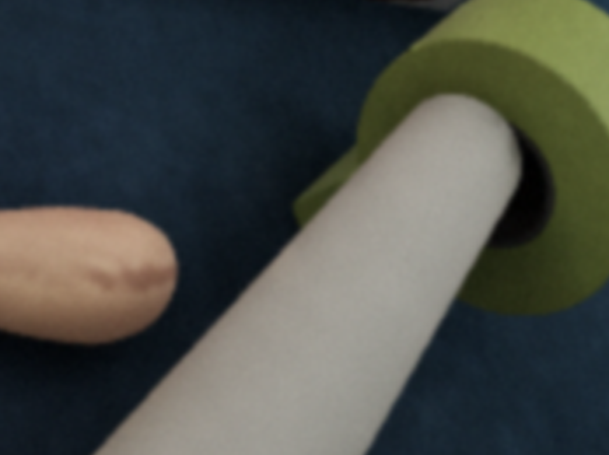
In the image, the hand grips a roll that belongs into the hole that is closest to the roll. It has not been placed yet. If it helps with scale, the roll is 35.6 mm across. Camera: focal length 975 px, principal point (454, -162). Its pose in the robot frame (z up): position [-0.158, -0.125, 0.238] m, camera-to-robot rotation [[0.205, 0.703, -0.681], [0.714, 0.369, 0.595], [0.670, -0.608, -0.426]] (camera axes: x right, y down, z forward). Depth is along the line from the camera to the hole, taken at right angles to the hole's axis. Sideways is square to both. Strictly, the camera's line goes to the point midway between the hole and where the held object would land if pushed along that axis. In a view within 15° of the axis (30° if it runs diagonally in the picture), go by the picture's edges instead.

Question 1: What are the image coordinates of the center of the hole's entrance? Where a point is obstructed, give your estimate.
(485, 180)
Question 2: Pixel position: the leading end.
(459, 155)
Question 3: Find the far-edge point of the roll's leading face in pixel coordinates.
(425, 198)
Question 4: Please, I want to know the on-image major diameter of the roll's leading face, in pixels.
130
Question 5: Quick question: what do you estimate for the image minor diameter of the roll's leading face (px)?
111
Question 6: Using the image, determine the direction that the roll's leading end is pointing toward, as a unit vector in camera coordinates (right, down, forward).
[0.32, -0.13, 0.94]
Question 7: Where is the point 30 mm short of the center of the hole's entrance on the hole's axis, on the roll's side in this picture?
(440, 239)
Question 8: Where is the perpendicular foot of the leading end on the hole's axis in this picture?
(481, 185)
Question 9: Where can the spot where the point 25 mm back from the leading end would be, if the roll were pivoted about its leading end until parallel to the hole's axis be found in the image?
(420, 201)
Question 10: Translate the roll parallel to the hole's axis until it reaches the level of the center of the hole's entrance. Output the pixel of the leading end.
(463, 150)
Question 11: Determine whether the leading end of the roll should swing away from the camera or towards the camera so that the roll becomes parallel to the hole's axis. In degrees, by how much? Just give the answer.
5° towards
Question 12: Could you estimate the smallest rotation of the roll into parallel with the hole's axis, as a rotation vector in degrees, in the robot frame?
[4, 4, -1]
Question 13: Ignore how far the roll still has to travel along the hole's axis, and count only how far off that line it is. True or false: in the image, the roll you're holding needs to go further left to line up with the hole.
False
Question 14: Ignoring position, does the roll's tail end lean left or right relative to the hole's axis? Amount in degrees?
2° right
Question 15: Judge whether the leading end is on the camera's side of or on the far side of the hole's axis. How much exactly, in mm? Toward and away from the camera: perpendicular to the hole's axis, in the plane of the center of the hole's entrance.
2.8 mm to the camera's side
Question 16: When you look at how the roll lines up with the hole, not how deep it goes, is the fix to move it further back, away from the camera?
Yes
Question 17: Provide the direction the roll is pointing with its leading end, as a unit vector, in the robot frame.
[-0.66, 0.74, -0.10]
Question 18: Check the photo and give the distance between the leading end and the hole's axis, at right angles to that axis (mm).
10.2
